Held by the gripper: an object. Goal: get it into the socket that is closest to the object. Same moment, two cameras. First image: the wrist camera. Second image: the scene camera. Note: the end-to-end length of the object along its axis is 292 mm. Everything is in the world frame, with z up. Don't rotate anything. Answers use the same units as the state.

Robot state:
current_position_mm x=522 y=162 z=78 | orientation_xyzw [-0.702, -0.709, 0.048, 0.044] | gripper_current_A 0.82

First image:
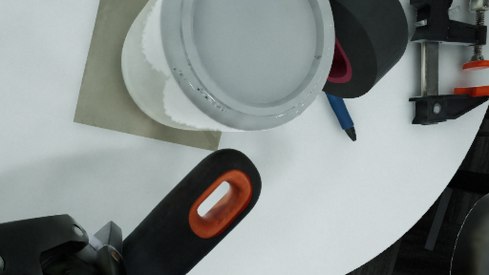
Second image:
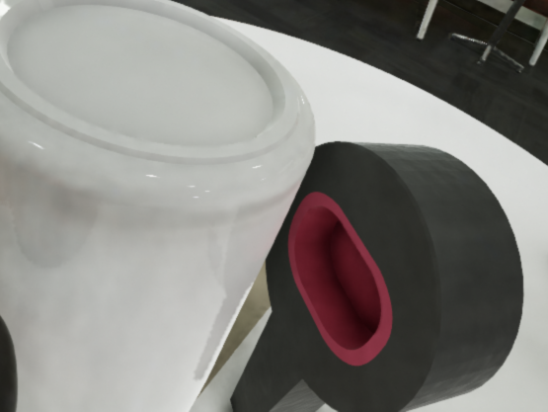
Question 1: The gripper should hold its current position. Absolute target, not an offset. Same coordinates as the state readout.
x=522 y=162 z=78
